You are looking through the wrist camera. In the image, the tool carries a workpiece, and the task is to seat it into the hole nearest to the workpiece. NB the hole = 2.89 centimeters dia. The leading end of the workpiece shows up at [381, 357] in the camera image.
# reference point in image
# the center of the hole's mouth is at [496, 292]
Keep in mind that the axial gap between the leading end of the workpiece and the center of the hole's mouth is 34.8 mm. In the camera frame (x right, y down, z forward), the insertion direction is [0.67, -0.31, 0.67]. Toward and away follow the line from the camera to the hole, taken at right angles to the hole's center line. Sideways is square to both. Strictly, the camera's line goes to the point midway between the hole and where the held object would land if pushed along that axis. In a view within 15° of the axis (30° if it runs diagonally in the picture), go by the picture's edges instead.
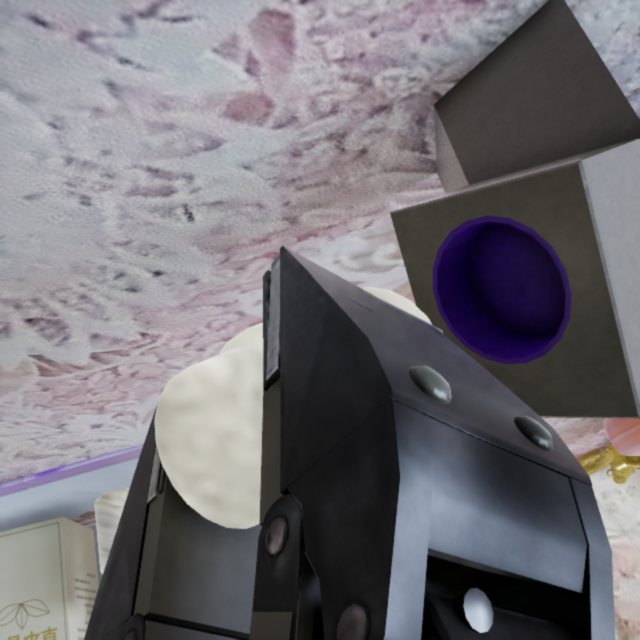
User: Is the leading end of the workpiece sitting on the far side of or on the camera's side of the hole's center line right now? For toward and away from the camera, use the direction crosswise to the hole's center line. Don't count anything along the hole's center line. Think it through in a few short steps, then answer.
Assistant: Leading end at [381, 357], hole at [496, 292]
Gap along the axis ≈ 34.8 mm
Pushed straight in, it lands at [484, 299]
Its miss has a component of 14.6 px away from the camera
Scale that way ≈ 4.07 px/mm
Offset = 14.6 / 4.07 = 3.6 mm
Answer: Far side
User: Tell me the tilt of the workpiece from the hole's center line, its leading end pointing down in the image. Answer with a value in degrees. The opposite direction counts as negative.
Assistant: 0
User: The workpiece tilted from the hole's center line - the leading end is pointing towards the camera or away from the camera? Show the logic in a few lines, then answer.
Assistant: If it were straight, the workpiece would be seen about 45° from end-on
It's seen about 34° from end-on
Its tail end leans 45 - 34 = 11° towards the camera, so its leading end points away from the camera
Answer: Away
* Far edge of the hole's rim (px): [447, 319]
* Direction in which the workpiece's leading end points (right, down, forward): [0.56, -0.23, 0.79]
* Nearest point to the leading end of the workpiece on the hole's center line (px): [394, 349]
